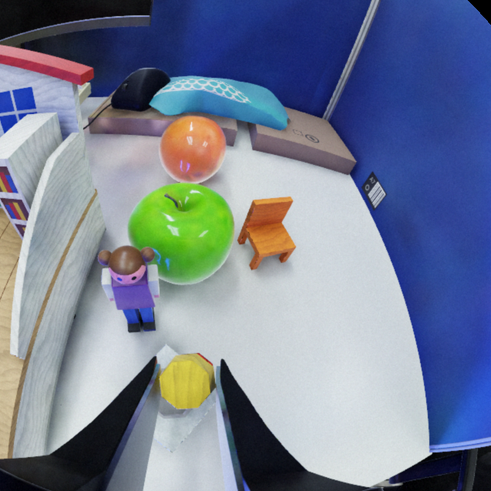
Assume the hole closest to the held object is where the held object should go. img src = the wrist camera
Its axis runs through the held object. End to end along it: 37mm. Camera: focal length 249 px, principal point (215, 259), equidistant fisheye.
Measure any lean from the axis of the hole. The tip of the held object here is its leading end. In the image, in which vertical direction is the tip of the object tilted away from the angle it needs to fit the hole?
Up

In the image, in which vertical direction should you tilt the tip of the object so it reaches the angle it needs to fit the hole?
Down

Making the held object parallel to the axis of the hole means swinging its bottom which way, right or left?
Left

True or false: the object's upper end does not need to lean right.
false

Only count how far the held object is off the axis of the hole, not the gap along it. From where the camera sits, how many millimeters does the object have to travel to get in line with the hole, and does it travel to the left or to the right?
10 mm, to the left

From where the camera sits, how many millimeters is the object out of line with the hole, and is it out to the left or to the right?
10 mm, to the right

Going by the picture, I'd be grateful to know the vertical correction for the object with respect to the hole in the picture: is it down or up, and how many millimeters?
Down, 10 mm

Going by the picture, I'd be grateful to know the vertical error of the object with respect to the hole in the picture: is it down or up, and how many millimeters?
Up, 10 mm
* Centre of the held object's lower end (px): (192, 373)
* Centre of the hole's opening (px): (171, 393)
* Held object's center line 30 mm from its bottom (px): (186, 382)
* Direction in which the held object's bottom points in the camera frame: [-0.01, 0.33, 0.94]
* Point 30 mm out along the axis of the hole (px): (172, 390)

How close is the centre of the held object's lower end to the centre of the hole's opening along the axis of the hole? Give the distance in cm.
Hard to tell when looking along the axis: about 1 to 2.6 cm. A side view would settle it.
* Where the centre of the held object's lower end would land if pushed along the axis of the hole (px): (189, 378)
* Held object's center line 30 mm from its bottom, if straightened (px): (199, 364)
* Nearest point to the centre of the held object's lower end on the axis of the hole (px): (172, 391)
